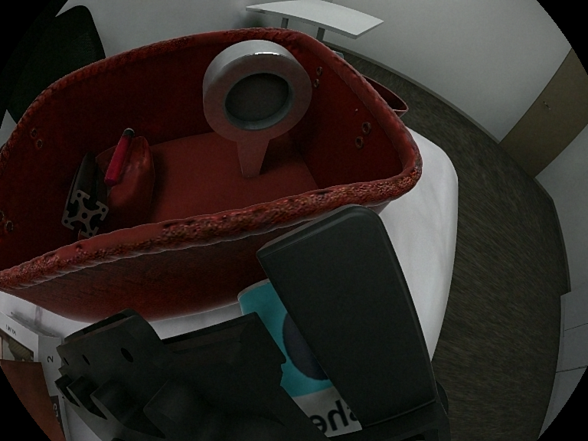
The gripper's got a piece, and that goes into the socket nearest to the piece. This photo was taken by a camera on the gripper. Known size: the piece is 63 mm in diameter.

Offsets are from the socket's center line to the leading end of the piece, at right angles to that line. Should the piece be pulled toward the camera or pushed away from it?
pulled
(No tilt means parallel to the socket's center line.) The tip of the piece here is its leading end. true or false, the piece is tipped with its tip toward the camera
false
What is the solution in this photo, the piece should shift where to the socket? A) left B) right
B
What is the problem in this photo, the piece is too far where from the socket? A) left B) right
A
